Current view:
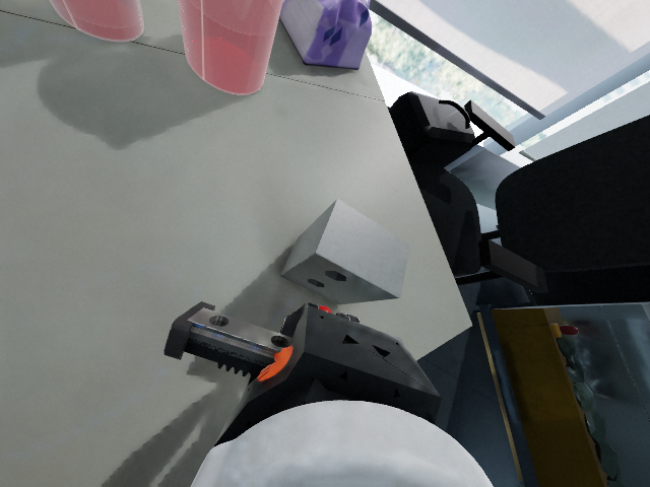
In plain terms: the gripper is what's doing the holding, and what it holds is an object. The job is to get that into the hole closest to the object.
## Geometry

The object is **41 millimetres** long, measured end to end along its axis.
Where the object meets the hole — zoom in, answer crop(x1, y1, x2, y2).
crop(260, 230, 370, 340)
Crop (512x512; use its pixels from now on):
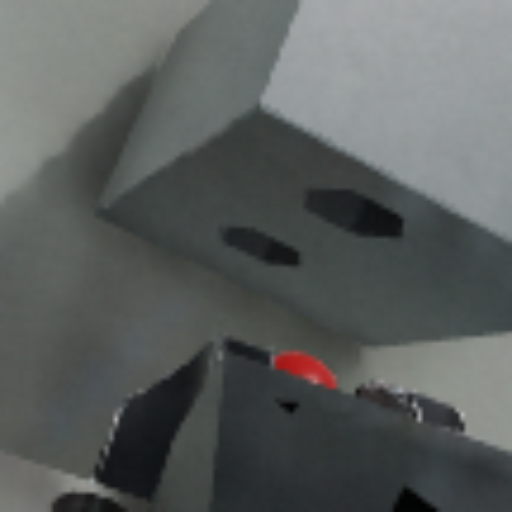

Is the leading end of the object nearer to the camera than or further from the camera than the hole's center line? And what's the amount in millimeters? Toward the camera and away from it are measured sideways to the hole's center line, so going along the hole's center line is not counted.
Can't tell exactly from this view: probably between 1.0 mm further and 11.0 mm further. I'd look again from closer, or from another side.

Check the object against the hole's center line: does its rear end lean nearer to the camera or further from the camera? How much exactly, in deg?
Nearer, 5°
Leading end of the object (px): (305, 356)
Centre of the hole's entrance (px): (352, 213)
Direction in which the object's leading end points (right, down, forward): [0.27, -0.81, 0.53]
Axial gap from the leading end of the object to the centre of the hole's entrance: 23.0 mm
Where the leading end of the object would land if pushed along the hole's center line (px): (351, 220)
